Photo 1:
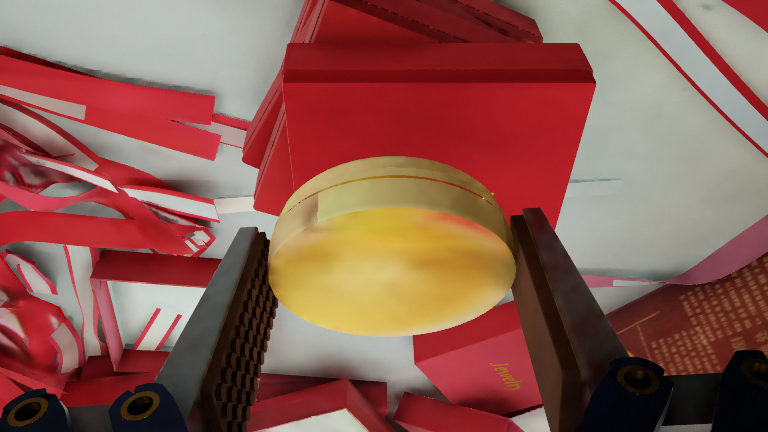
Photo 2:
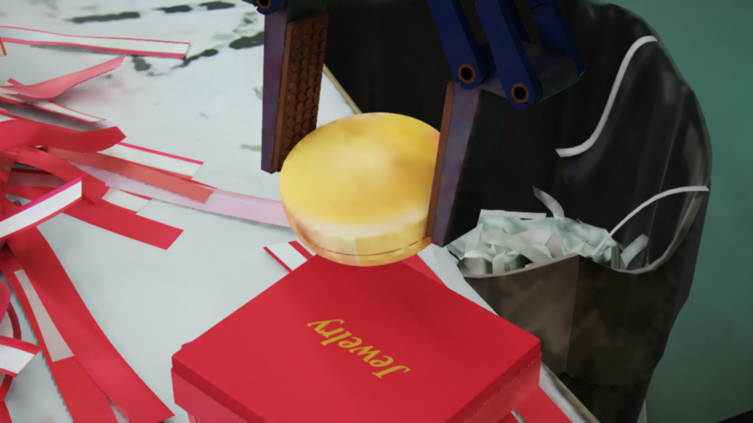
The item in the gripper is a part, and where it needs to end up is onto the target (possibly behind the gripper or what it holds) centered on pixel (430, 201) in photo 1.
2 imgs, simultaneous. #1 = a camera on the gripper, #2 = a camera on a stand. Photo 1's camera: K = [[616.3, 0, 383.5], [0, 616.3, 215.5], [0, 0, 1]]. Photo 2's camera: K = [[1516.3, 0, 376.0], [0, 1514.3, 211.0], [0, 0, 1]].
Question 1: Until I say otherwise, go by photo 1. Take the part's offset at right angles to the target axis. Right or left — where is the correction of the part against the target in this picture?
Right

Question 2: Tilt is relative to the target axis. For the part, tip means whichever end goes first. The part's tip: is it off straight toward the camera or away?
Toward, by 10°.

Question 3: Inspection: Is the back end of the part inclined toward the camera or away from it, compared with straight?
The back end is inclined 10° away from the camera.

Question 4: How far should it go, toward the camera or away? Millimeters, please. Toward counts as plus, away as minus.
-27 mm

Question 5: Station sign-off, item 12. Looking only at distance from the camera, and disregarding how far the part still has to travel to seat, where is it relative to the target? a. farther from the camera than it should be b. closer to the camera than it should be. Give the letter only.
b
